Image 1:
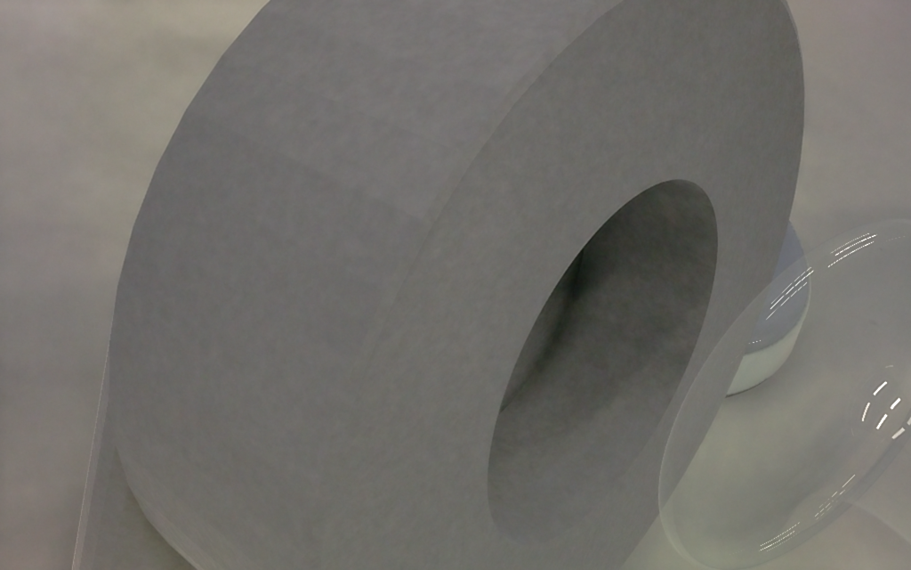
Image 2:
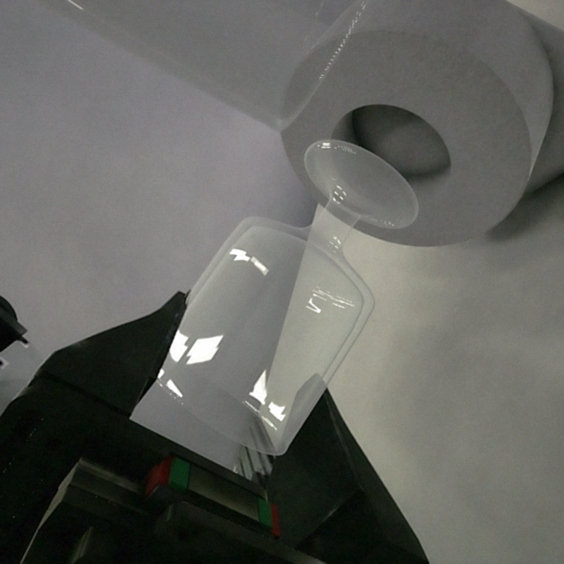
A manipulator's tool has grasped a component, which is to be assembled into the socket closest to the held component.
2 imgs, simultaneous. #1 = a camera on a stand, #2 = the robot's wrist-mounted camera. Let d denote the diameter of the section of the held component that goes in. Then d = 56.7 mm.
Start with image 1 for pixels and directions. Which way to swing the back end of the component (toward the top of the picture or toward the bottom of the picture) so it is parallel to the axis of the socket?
up

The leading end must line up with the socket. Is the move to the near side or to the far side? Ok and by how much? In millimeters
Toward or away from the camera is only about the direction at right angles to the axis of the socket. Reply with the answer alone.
near side, 2.7 mm

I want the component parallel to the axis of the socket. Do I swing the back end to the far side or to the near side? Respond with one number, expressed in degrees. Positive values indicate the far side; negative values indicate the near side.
14

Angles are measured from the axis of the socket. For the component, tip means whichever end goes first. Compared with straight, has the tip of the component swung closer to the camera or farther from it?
farther

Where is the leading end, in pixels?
(804,396)

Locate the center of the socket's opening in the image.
(614,368)

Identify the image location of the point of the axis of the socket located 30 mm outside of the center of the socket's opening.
(798,462)

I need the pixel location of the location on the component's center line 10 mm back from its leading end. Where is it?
(863,437)

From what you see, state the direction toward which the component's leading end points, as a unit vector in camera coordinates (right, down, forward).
[-0.53, -0.46, 0.72]

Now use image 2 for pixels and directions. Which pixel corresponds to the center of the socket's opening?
(386,162)

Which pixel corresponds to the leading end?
(361,183)

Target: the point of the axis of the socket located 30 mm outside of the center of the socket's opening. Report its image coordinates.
(360,203)

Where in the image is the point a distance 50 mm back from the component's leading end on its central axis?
(300,275)

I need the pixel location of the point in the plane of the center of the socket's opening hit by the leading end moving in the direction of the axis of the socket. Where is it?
(384,146)

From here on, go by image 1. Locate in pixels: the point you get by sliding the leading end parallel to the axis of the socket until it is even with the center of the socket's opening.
(645,321)
